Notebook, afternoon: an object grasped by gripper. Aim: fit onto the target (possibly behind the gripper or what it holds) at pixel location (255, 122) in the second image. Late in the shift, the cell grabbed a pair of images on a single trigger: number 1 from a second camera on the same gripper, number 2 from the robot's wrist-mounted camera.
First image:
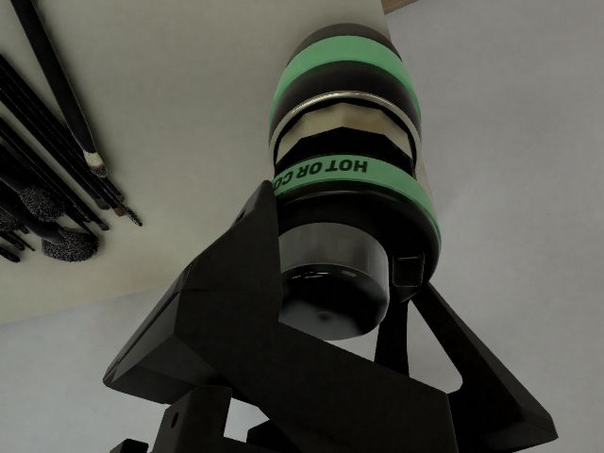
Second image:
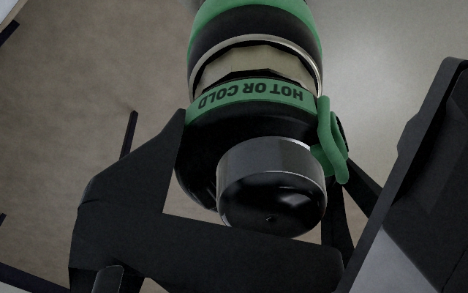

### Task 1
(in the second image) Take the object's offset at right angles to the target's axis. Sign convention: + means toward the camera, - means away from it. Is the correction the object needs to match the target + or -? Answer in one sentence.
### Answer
The correction is -.
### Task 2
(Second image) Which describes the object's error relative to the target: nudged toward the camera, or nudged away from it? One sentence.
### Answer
It's nudged toward the camera.
